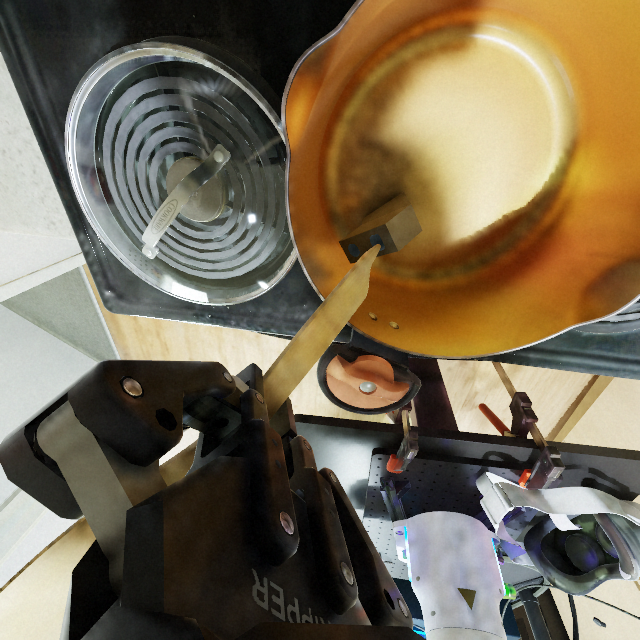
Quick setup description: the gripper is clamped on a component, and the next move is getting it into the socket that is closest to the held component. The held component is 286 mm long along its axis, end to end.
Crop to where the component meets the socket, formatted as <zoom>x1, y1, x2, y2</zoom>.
<zoom>330, 210, 430, 310</zoom>
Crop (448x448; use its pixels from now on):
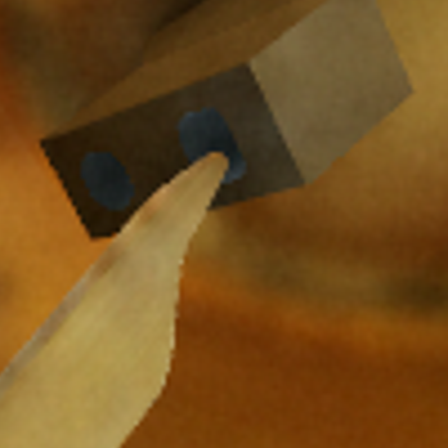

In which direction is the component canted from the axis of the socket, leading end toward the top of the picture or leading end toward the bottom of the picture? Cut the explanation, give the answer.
up
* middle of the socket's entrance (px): (210, 147)

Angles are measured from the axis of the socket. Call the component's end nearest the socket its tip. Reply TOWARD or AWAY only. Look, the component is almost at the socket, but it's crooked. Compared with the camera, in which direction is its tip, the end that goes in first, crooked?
AWAY
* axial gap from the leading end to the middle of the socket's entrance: 5.1 mm
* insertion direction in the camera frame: [0.67, -0.59, 0.44]
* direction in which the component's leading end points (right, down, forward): [0.55, -0.67, 0.50]
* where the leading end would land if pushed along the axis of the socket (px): (233, 147)
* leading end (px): (216, 161)

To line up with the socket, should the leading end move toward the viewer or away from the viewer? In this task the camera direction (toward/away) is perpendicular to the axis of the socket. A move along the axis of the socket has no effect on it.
away

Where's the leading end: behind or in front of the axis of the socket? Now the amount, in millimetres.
in front, 4.3 mm
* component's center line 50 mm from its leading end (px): (71, 335)
